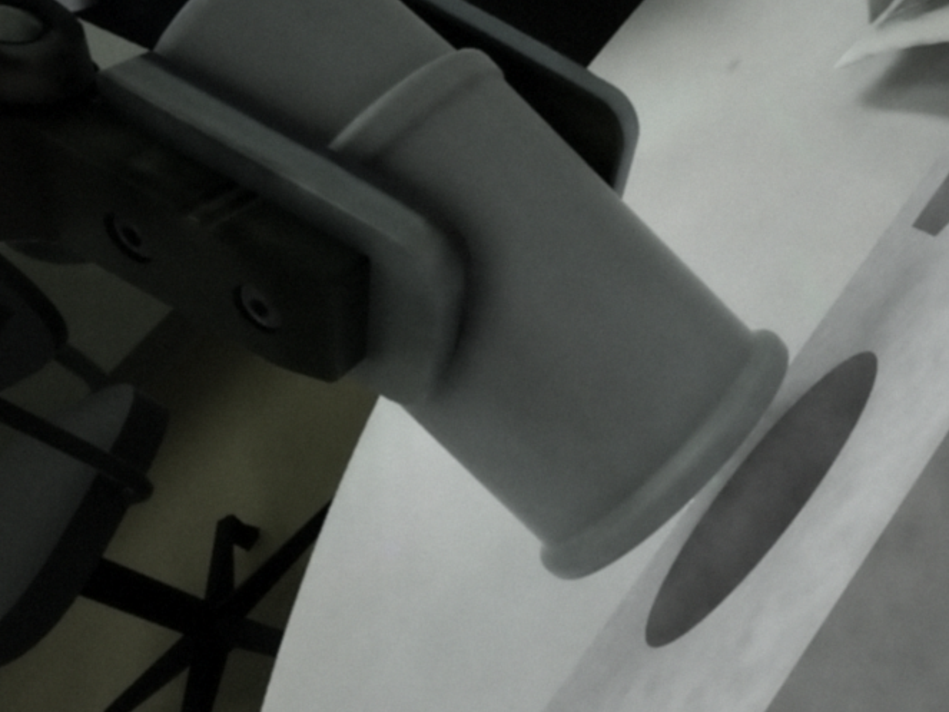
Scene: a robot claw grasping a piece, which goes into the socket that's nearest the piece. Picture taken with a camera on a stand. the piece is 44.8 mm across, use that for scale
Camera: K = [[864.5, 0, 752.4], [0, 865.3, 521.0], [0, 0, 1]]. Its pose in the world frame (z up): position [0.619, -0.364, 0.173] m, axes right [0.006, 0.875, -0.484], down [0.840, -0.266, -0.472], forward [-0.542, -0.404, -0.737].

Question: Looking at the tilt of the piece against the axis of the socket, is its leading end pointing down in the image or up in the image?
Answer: down
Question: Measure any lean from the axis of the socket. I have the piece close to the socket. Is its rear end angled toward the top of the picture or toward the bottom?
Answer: Top
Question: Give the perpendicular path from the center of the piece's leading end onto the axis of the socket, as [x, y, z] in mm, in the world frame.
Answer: [1.0, 4.8, 3.0]
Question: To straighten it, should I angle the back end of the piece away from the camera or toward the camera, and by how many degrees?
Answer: Away from the camera, 8.5 degrees
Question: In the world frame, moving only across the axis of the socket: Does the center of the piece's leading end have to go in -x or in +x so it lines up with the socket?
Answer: +x
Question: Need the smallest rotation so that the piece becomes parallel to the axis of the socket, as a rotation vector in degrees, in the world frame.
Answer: [10, -2, 4]
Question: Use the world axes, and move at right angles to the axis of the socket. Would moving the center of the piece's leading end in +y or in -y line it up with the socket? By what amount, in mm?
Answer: +y, 4.8 mm
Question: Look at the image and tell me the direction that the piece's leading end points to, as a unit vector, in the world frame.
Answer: [0.37, 0.25, -0.89]
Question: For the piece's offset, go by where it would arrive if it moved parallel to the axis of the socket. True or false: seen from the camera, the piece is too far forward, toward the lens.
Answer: False
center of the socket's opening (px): (754,495)
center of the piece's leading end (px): (672,461)
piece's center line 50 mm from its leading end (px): (381,172)
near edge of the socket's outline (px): (793,521)
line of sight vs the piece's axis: 75.5 degrees
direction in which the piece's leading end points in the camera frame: [0.66, 0.66, 0.36]
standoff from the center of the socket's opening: 11.2 mm
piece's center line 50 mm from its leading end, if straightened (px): (358,223)
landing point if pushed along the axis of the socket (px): (735,509)
